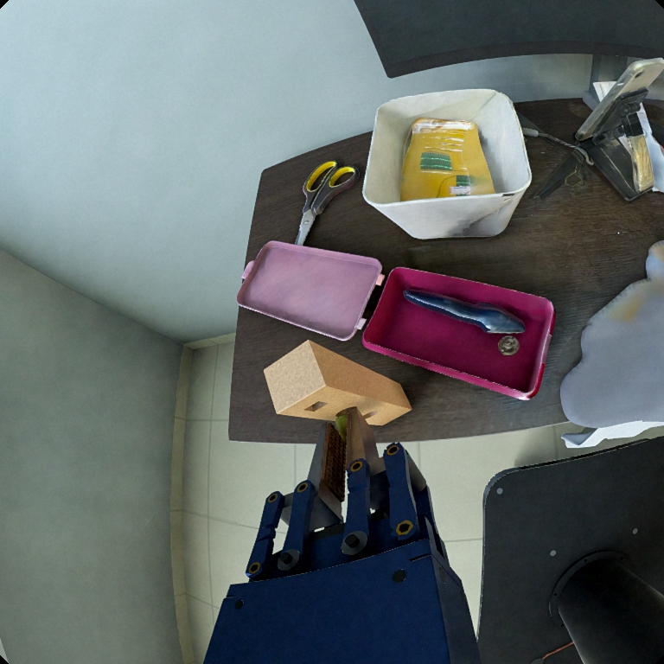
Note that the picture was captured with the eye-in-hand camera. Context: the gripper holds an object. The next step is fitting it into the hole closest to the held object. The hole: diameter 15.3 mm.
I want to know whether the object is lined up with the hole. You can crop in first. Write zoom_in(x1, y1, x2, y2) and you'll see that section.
zoom_in(300, 360, 400, 460)
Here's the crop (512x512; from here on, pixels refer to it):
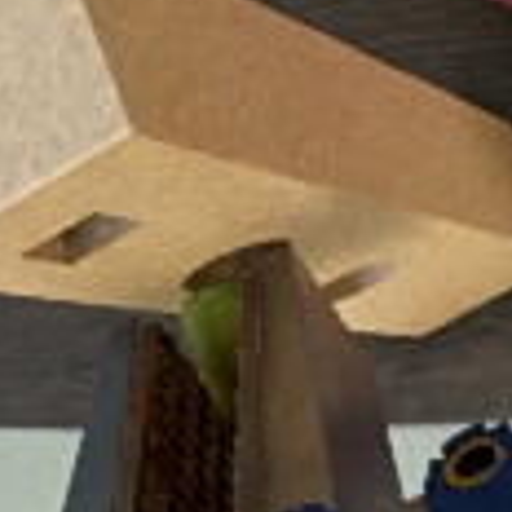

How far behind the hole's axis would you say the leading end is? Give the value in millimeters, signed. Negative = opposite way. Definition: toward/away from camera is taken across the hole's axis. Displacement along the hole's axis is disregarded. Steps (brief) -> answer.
Leading end at [223, 291], hole at [237, 266]
Gap along the axis ≈ 1.3 mm
Pushed straight in, it lands at [219, 282]
Its miss has a component of 8.1 px away from the viewer
Scale that way ≈ 2.03 px/mm
Offset = 8.1 / 2.03 = 4.0 mm
So: 4.0

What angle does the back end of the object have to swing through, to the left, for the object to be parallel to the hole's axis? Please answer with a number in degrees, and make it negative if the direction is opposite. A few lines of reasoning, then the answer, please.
Leading end at [223, 291]
10 mm back along its center line: [250, 361]
If it were straight, that would be at [251, 361]
The difference has a component of 0.8 px to the left
At about 7.86 px/mm, that's 0.8 / 7.86 = 0.1 mm
Its back end leans asin(0.1 / 10) = 1° that way, so its leading end points to the right
So: -1

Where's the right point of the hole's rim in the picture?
[294, 243]

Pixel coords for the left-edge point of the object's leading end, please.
[176, 309]

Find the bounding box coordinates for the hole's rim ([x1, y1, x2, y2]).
[180, 239, 293, 292]

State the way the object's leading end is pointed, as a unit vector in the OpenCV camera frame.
[-0.34, -0.80, 0.50]

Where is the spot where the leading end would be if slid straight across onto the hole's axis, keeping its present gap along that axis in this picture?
[241, 275]
